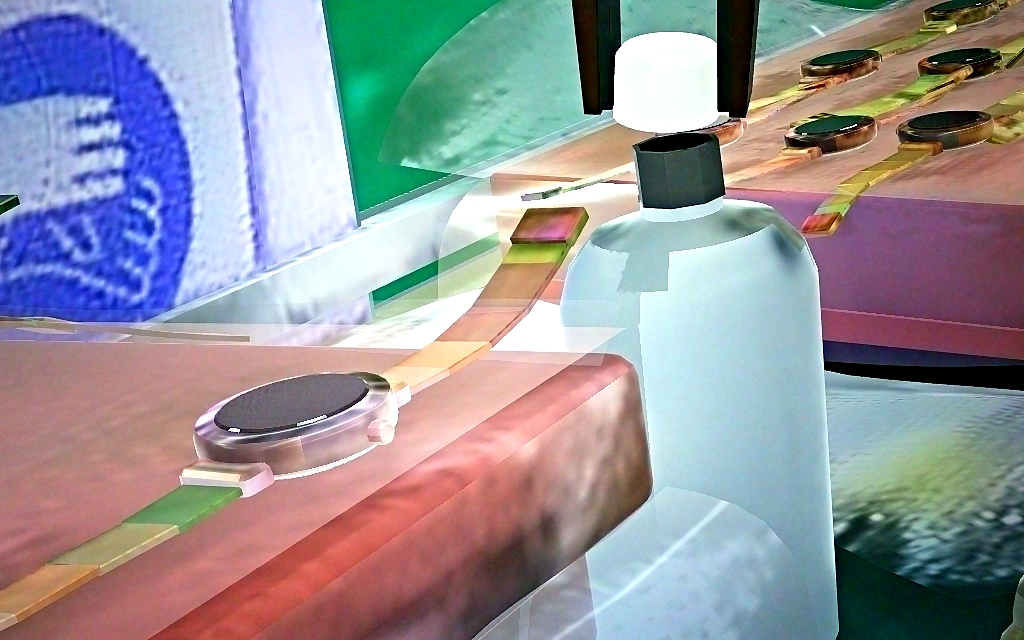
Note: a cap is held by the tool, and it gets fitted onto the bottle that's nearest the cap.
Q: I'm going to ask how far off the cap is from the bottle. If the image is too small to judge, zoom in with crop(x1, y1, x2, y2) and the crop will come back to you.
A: crop(560, 0, 760, 200)
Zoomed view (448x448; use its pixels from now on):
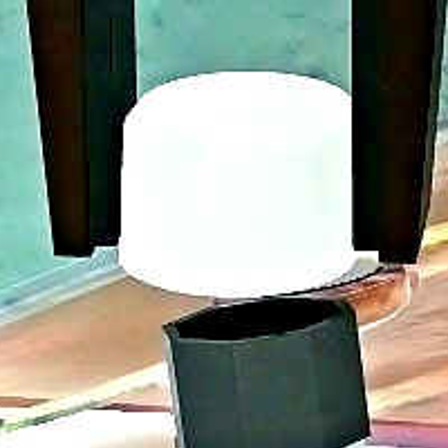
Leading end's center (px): [237, 254]
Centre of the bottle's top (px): [256, 319]
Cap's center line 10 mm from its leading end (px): [237, 174]
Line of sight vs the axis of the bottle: 78°
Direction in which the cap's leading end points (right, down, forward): [0.03, 0.90, 0.44]
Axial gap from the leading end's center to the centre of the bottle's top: 7.0 mm
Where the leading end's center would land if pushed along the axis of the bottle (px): [245, 312]
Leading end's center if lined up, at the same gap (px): [248, 260]

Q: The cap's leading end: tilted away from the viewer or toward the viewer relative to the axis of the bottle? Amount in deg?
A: Away, 9°

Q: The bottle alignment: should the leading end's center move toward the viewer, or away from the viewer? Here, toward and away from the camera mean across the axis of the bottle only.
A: Toward

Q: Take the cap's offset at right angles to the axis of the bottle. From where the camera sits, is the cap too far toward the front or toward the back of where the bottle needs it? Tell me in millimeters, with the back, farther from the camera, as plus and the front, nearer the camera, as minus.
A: +4.3 mm

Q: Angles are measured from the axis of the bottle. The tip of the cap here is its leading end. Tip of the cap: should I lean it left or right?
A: Right.
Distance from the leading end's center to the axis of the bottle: 4.4 mm
